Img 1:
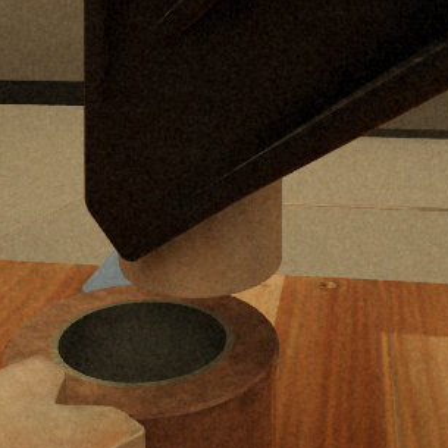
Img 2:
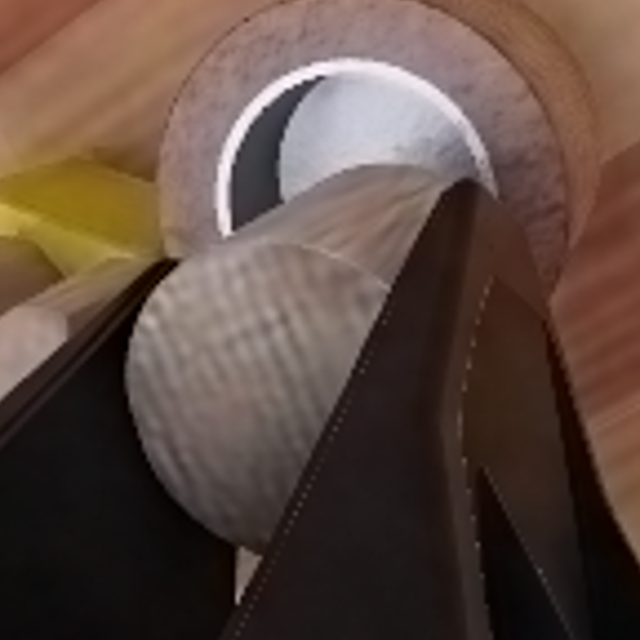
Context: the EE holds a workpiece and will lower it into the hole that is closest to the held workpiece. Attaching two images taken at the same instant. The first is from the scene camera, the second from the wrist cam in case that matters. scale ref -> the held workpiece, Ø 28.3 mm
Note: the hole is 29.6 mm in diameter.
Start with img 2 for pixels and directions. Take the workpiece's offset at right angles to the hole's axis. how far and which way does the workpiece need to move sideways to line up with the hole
8.7 mm left

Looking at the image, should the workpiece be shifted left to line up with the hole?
Yes

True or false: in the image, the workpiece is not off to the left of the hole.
True

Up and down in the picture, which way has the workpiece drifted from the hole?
Down

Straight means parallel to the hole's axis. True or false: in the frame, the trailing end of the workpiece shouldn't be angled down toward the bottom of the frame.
True

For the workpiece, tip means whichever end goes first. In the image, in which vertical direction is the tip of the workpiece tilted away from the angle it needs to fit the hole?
Up

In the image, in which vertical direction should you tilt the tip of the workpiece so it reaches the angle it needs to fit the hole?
Down

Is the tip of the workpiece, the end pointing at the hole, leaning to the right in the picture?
Yes
